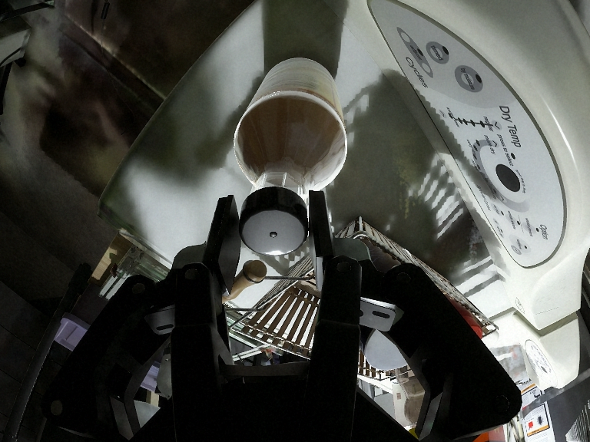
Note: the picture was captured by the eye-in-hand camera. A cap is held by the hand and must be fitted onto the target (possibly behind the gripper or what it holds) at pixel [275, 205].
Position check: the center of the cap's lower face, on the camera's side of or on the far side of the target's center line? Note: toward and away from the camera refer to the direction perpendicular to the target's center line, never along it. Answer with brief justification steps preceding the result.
Leading end at x=274, y=213, target at x=275, y=205
Gap along the axis ≈ 3.2 mm
Pushed straight on, it lands at x=275, y=209
Its miss has a component of 3.6 px away from the camera
Scale that way ≈ 1.71 px/mm
Offset = 3.6 / 1.71 = 2.1 mm
Answer: Far side
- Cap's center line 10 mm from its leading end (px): x=273, y=229
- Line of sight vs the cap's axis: 40°
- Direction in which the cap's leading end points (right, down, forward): [-0.01, -0.66, 0.75]
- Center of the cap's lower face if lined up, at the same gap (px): x=274, y=210
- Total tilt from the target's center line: 5°
